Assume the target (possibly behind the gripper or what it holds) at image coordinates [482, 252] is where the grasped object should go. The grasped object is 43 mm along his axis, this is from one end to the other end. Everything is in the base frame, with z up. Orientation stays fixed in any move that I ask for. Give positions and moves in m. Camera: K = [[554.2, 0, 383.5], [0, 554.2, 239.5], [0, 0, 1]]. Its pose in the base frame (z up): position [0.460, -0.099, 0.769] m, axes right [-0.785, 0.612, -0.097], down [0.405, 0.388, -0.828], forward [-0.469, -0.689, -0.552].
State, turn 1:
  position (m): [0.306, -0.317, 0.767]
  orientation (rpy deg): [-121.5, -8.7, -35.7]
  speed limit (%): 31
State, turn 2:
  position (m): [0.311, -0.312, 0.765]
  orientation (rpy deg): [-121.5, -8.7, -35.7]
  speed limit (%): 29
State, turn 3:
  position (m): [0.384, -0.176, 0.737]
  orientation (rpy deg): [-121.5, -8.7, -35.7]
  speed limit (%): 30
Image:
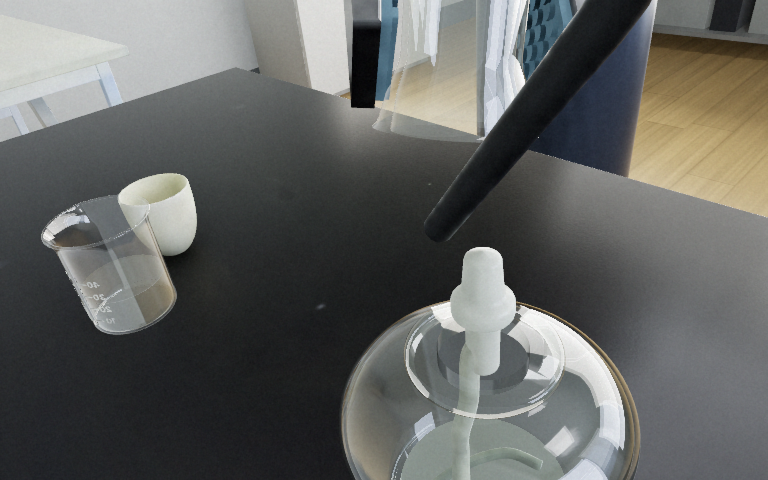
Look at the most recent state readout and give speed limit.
30%
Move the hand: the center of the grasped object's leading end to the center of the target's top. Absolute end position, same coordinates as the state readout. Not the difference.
[0.373, -0.178, 0.699]
